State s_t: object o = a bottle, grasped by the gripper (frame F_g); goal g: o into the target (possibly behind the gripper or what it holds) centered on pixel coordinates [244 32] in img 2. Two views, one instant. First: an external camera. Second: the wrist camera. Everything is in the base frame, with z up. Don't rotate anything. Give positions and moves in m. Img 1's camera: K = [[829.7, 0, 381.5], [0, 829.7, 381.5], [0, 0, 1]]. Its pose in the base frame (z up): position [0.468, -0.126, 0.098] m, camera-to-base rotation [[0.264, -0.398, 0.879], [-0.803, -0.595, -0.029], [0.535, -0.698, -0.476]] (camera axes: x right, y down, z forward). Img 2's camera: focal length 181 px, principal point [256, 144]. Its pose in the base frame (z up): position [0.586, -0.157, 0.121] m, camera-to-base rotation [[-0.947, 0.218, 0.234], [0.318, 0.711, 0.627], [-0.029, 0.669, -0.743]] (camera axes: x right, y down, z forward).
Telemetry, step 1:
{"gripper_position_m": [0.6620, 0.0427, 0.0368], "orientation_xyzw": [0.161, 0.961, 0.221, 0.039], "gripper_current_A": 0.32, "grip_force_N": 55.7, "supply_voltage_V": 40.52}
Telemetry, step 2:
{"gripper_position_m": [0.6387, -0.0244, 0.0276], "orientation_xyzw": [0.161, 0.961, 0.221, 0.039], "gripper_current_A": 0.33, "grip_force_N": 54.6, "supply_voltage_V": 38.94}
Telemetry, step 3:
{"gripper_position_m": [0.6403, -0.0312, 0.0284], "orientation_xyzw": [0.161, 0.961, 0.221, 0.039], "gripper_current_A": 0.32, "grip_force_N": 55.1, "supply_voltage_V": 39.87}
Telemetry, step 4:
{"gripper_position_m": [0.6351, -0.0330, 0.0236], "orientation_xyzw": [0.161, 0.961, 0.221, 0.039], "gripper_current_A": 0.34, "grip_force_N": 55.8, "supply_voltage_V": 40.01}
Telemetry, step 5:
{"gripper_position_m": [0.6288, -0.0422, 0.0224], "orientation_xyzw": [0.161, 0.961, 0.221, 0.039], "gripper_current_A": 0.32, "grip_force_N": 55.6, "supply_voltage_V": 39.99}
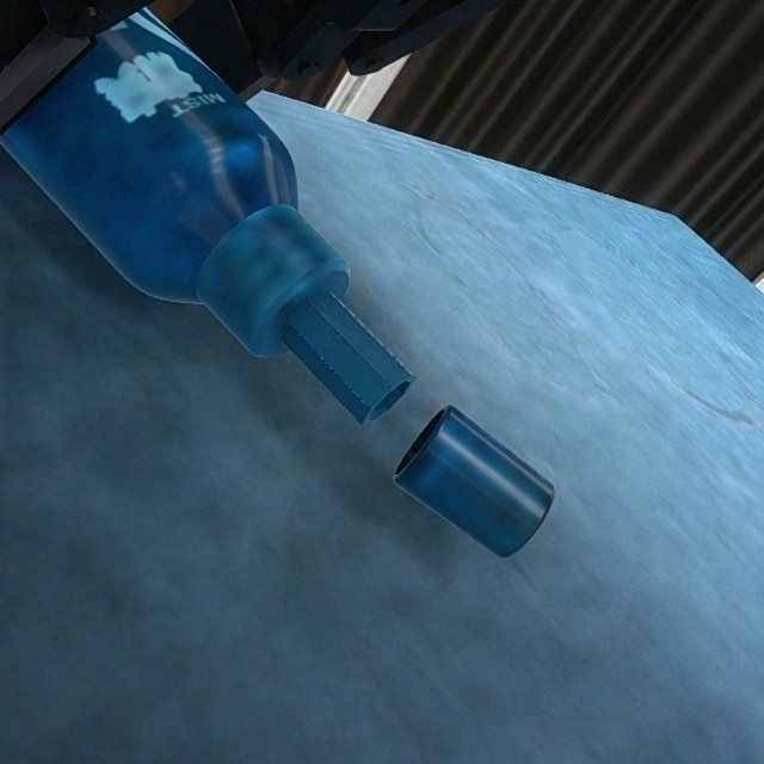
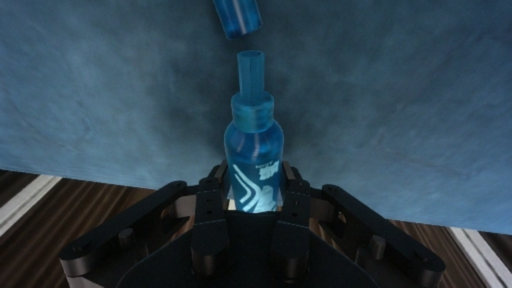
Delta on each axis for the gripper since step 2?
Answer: [-0.0099, -0.0178, -0.0052]
